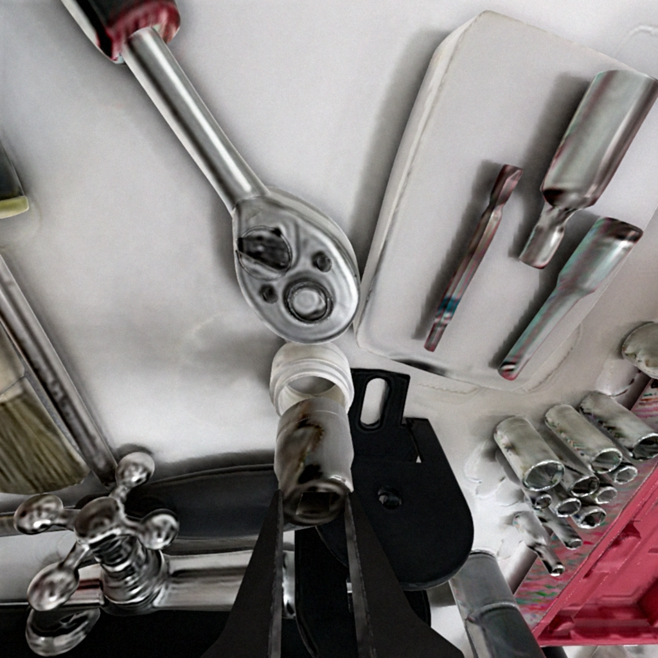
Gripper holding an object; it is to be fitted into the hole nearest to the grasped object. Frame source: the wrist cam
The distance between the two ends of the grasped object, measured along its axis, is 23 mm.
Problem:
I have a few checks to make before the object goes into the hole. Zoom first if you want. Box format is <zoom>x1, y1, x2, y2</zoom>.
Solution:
<zoom>230, 330, 440, 540</zoom>
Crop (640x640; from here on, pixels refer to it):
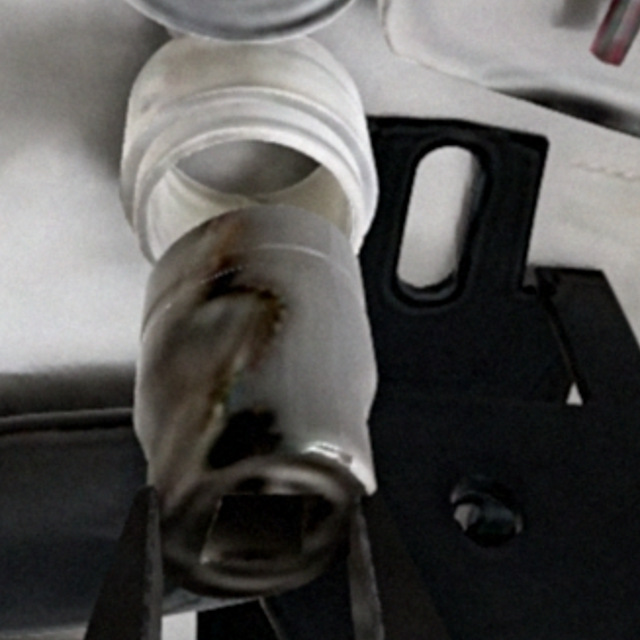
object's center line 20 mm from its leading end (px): (258,484)
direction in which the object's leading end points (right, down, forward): [-0.08, -0.49, 0.87]
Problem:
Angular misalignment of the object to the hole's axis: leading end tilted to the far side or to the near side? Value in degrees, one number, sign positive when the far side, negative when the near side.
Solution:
-4.0
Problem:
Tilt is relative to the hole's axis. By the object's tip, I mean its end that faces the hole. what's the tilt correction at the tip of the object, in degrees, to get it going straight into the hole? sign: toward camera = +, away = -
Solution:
-4.0°
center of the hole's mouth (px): (249,224)
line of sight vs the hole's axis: 37.4 deg
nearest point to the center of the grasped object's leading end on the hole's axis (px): (255,325)
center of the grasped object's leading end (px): (248,286)
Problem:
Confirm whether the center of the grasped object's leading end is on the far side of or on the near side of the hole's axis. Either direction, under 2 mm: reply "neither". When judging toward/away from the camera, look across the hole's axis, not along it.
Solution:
near side
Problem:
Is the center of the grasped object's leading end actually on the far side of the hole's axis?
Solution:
no
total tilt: 4.1 deg
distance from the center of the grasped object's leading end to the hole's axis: 5 mm
